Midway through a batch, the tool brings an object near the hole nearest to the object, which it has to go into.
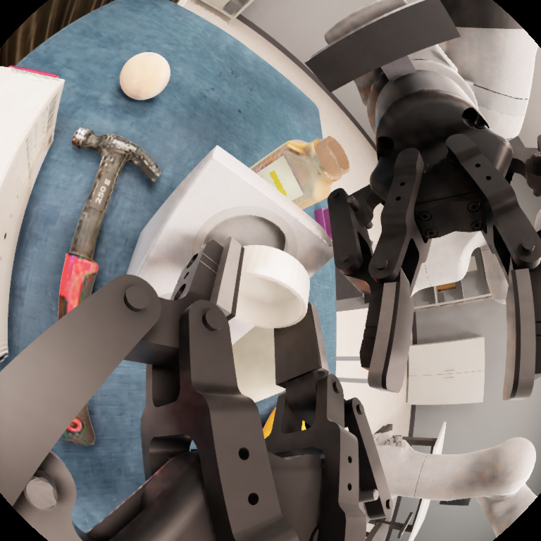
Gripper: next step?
Swing the object's tail end 20° right and 9° closer to the camera, pivoting on its leading end. Shift the object 8 mm left and 2 mm closer to the camera. Then slide it straight in.
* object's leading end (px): (265, 276)
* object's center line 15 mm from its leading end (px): (258, 303)
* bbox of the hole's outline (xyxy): [201, 214, 288, 287]
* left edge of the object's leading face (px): (223, 271)
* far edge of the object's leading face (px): (270, 301)
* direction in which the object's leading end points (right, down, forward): [0.20, -0.74, 0.64]
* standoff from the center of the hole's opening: 17 mm
